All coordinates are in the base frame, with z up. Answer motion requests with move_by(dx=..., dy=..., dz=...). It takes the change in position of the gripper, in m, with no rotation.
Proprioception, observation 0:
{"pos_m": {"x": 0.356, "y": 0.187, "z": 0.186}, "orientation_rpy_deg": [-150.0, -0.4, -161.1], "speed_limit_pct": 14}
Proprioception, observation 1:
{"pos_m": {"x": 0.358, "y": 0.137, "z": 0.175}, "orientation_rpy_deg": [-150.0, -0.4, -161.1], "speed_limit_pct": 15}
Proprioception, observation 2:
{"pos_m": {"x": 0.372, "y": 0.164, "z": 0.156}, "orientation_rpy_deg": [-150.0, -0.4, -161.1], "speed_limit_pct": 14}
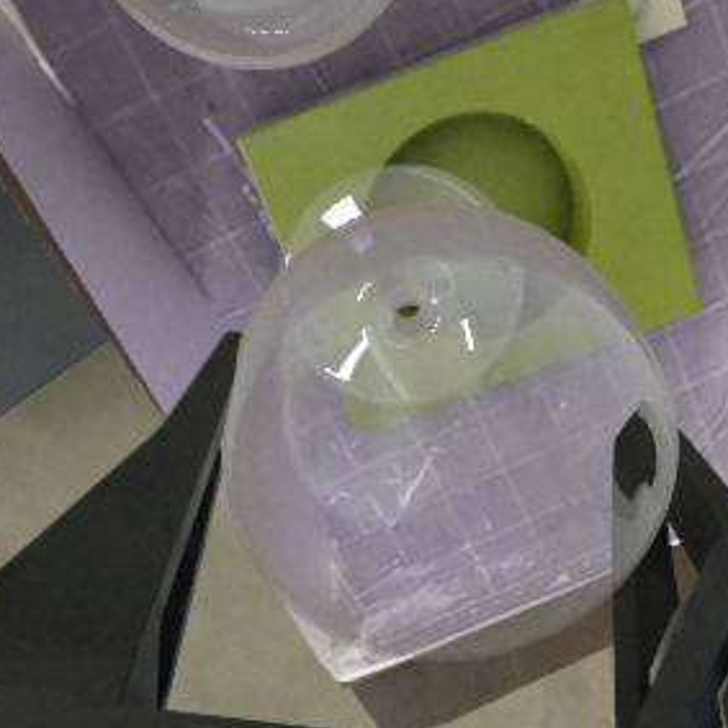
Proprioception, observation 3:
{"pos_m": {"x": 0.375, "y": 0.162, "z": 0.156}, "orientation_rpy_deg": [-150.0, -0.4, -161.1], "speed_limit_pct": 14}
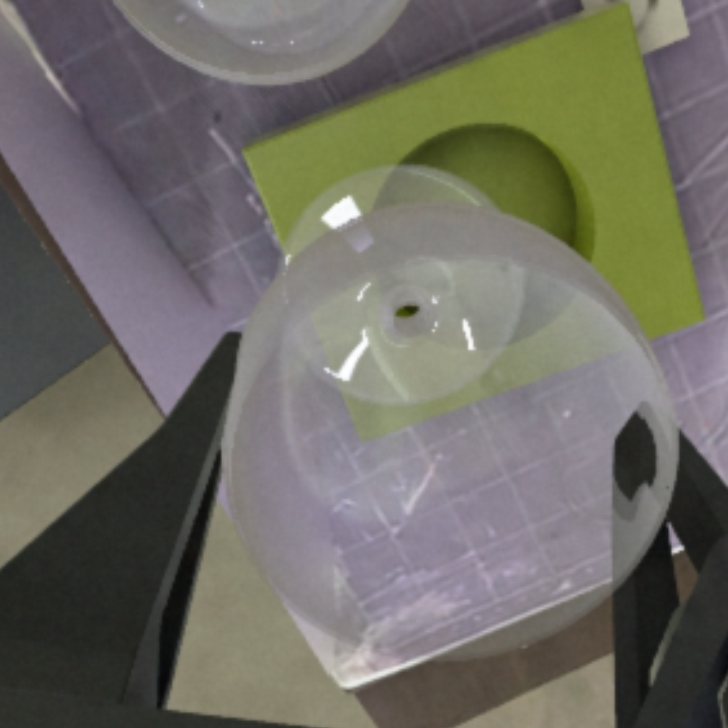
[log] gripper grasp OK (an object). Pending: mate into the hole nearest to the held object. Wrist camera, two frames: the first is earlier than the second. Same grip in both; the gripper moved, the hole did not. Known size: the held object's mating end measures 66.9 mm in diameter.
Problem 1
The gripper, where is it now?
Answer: {"x": 0.375, "y": 0.162, "z": 0.156}
